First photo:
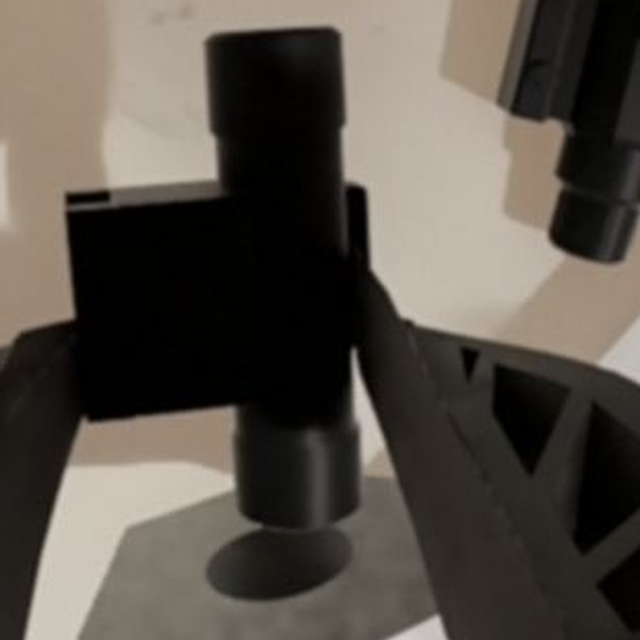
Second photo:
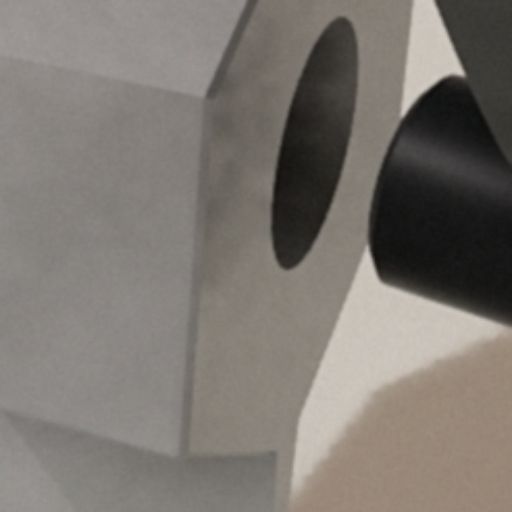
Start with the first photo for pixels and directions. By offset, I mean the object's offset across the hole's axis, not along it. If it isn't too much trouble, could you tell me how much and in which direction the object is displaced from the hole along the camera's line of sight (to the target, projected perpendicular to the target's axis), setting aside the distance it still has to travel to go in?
2.2 mm toward the camera
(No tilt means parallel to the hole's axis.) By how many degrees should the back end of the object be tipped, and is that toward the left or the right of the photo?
8°, toward the left.
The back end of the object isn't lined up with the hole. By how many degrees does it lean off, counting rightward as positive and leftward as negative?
+8°
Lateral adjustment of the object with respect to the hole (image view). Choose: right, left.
Left
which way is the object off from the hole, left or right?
right
